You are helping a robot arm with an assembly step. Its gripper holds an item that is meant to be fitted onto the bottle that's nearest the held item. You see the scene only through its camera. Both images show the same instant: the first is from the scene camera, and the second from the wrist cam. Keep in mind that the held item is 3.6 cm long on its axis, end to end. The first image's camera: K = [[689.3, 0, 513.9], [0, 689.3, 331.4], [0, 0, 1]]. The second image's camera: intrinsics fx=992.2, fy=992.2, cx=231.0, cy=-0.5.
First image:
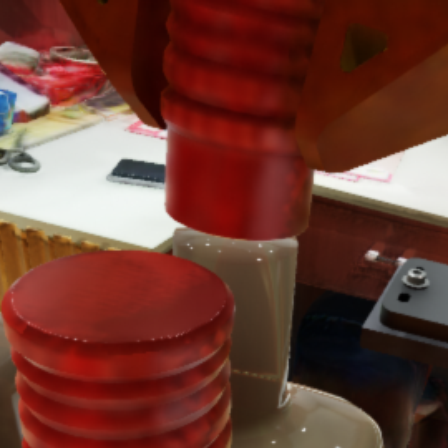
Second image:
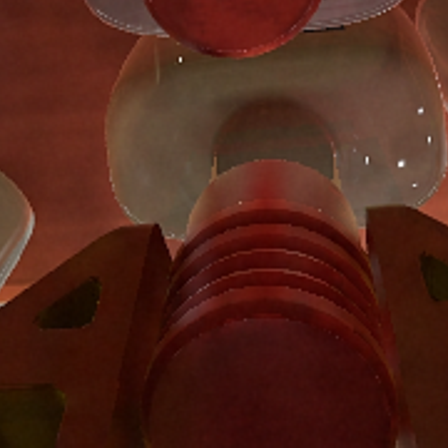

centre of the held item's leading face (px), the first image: (238, 218)
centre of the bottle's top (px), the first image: (237, 238)
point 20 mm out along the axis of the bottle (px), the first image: (241, 112)
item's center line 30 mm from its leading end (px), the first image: (255, 12)
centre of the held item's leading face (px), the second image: (272, 238)
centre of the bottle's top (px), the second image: (274, 229)
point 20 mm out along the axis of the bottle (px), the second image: (273, 295)
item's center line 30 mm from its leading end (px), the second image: (269, 382)
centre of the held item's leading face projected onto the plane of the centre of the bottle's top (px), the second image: (272, 228)
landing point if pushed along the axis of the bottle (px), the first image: (238, 239)
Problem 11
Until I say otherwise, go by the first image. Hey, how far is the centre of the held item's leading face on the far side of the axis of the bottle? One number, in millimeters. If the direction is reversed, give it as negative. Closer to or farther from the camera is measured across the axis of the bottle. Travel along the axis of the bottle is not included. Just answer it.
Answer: -0.2
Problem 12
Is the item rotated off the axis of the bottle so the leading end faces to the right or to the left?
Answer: left
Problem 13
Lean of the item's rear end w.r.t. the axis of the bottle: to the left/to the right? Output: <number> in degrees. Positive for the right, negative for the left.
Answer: 2.5
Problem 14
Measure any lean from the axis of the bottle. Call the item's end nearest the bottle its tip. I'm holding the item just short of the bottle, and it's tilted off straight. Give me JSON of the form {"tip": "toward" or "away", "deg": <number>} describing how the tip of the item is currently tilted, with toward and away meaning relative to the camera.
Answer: {"tip": "toward", "deg": 4.4}
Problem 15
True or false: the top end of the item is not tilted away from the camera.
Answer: False
